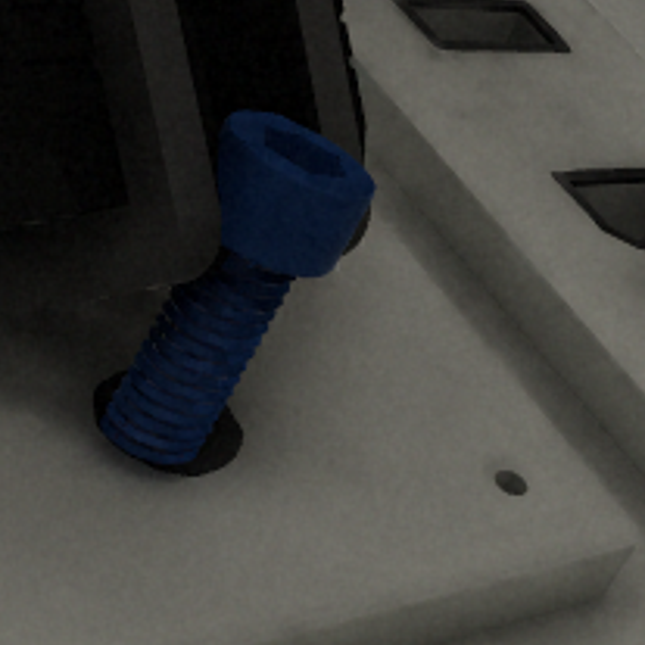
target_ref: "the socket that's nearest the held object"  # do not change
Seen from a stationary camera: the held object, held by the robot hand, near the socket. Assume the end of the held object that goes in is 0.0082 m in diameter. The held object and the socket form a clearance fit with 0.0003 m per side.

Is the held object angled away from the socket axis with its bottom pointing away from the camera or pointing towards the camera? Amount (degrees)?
Towards, 13°
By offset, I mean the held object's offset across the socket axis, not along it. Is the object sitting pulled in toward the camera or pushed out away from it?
Pulled in toward the camera, 4.6 mm.
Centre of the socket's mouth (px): (168, 420)
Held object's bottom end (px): (148, 437)
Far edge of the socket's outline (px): (182, 391)
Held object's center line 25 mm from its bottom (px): (286, 189)
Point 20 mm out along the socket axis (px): (253, 244)
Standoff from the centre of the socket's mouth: 1.2 mm
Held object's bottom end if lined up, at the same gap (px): (173, 410)
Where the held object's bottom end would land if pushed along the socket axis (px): (143, 448)
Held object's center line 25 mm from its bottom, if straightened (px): (257, 209)
